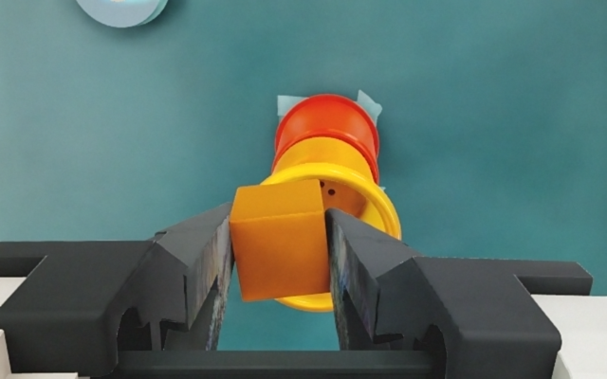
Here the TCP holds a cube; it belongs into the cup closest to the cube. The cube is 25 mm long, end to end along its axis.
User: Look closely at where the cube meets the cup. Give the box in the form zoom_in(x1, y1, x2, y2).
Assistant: zoom_in(90, 0, 460, 370)
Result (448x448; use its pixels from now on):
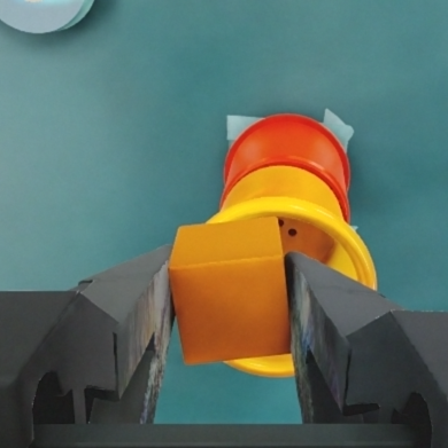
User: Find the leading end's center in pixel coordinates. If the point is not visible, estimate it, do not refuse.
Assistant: (233, 265)
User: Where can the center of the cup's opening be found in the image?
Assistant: (276, 296)
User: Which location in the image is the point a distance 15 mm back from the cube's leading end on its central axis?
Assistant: (232, 292)
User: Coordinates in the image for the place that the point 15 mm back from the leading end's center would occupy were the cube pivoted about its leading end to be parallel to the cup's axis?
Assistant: (227, 291)
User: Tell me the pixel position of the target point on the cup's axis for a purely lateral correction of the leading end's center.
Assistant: (273, 333)
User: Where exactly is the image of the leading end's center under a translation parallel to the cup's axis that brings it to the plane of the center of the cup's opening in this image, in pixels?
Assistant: (241, 234)
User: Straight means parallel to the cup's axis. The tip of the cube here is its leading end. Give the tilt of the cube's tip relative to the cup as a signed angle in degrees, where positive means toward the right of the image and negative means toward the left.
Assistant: -5°
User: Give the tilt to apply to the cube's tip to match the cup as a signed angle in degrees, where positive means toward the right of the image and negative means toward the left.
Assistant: +5°
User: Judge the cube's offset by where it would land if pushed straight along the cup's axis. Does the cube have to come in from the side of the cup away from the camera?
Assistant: No
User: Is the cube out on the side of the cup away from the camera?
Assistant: No
